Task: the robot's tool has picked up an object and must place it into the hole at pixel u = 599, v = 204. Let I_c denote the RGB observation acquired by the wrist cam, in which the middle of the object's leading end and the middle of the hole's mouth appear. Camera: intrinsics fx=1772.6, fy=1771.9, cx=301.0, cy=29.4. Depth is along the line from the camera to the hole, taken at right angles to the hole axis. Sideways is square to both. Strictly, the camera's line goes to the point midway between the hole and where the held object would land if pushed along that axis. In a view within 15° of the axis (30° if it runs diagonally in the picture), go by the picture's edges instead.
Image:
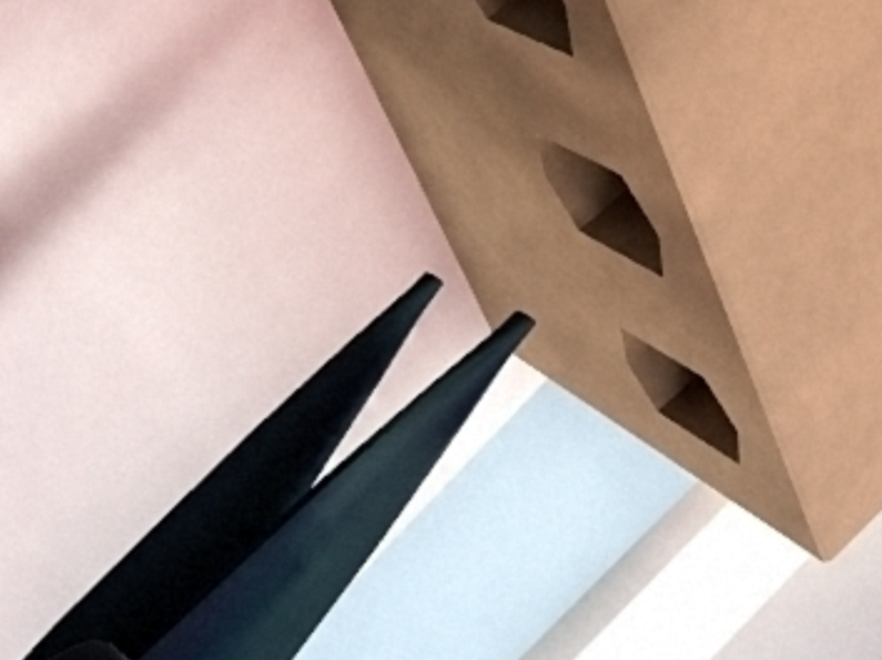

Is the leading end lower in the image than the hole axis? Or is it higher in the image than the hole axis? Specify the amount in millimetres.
Higher, 1 mm
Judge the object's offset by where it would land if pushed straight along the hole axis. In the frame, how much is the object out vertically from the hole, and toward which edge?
1 mm, toward the top edge
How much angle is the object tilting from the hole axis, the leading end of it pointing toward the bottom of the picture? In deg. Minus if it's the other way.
-8.1
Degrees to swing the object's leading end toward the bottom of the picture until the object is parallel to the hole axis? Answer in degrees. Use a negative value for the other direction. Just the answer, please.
8.1
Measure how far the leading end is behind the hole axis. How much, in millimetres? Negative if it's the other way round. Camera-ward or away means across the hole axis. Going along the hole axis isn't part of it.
-9
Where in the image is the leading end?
(480, 294)
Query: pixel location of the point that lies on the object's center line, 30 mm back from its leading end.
(192, 627)
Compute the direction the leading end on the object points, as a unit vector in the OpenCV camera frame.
[0.66, -0.68, 0.32]
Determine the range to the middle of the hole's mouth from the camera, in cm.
14.1 cm
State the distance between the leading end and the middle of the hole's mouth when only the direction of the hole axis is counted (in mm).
15 mm
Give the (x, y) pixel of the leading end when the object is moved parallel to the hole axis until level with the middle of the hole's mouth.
(627, 168)
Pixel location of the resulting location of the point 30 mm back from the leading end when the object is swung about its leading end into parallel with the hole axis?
(148, 579)
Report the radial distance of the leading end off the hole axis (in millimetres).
9 mm
